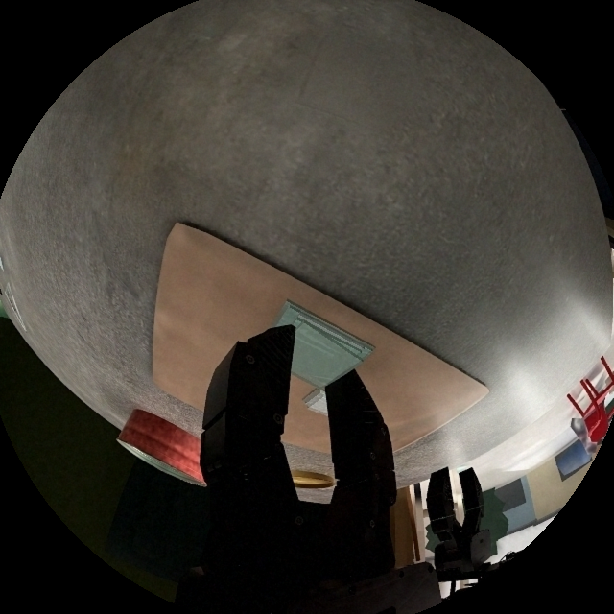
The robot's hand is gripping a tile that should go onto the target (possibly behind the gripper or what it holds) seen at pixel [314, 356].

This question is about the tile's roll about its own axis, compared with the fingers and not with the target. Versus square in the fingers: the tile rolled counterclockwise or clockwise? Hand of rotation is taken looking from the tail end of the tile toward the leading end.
Counterclockwise

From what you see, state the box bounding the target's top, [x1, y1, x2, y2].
[268, 319, 362, 384]

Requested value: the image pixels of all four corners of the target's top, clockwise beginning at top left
[296, 319], [362, 353], [327, 384], [268, 357]

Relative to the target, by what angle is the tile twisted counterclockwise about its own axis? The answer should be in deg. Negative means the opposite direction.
-7

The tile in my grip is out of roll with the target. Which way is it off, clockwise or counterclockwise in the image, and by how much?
Clockwise, by 7°.

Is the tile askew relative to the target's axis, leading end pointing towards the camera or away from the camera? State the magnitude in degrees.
0°

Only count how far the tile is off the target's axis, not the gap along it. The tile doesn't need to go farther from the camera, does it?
Yes, it does.

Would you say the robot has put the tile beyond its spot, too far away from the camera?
No

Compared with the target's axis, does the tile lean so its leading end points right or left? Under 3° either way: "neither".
neither

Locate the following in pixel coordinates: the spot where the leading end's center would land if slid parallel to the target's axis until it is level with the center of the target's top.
[314, 350]

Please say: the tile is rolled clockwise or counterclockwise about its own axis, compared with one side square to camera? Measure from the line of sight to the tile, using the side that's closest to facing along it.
Clockwise

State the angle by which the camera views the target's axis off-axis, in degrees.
46°

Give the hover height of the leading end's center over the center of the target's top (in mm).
8 mm

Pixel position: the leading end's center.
[314, 358]
